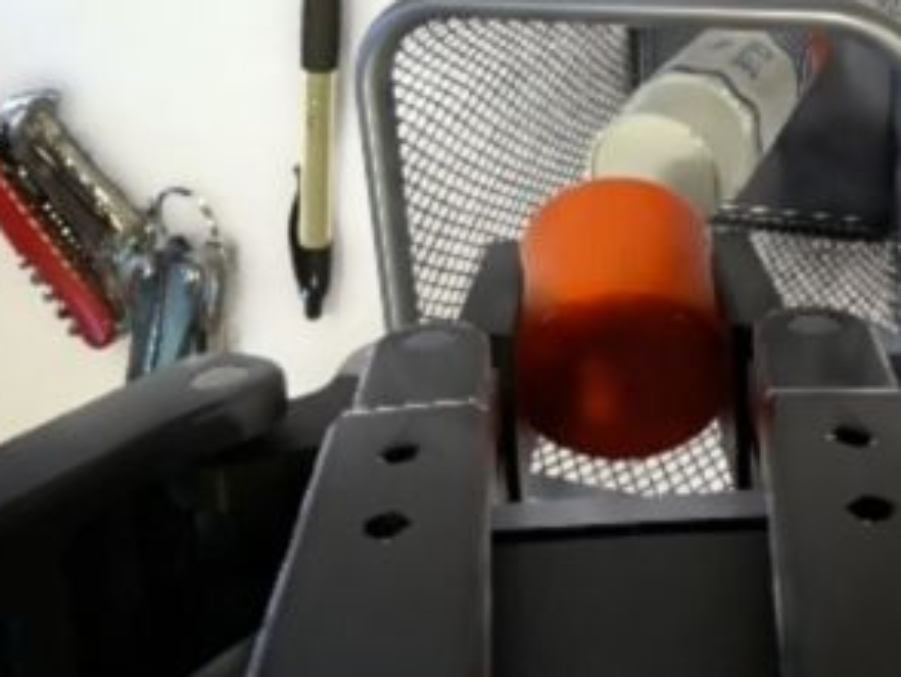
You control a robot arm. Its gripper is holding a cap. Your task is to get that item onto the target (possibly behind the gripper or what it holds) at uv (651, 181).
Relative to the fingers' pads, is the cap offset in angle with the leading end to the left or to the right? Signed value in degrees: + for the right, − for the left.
0
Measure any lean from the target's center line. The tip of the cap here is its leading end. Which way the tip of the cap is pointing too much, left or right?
It points too much to the left.
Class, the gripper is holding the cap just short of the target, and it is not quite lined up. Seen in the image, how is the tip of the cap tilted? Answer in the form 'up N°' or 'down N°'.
up 10°
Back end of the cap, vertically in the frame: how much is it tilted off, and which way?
10°, down
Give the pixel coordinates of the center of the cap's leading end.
(616, 258)
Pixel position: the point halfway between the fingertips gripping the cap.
(618, 299)
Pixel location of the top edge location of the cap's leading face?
(617, 175)
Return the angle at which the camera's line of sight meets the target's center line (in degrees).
28
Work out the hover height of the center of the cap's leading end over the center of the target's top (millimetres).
29.6
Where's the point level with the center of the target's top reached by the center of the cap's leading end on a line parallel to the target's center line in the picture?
(677, 181)
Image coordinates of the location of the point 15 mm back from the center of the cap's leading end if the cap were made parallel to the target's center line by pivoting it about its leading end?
(575, 309)
